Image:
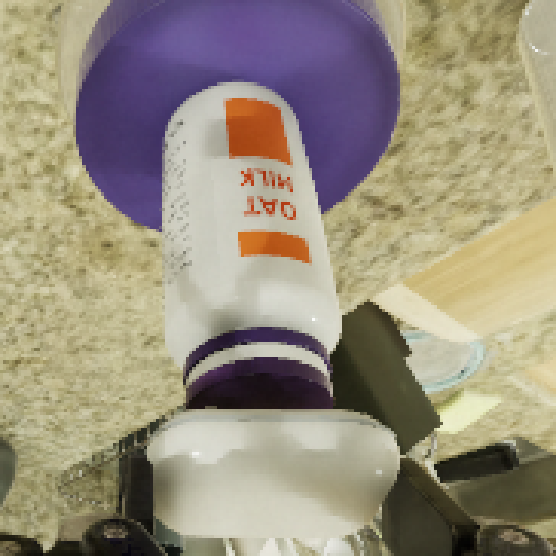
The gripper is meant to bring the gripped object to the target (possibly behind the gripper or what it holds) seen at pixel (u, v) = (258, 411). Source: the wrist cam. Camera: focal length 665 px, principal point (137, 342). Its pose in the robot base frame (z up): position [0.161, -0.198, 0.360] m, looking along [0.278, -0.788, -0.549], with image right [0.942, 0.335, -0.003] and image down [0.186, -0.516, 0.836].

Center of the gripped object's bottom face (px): (263, 444)
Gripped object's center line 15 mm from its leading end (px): (268, 498)
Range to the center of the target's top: 17.9 cm
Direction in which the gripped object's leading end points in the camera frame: [0.03, -0.76, 0.65]
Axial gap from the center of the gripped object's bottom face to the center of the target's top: 9.6 mm
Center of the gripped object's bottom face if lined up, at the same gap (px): (262, 444)
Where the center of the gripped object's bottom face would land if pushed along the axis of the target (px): (259, 411)
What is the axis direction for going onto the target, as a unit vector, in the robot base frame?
[0.00, 0.00, -1.00]
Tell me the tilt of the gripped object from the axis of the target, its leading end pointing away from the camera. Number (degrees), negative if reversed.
8
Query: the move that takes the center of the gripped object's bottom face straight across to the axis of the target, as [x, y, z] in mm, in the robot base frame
[-0.2, -0.1, 0.0]
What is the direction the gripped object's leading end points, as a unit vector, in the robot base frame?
[0.07, -0.11, -0.99]
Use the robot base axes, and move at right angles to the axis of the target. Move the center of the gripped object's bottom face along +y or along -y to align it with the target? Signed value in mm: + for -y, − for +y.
0.1
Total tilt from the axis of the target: 8°
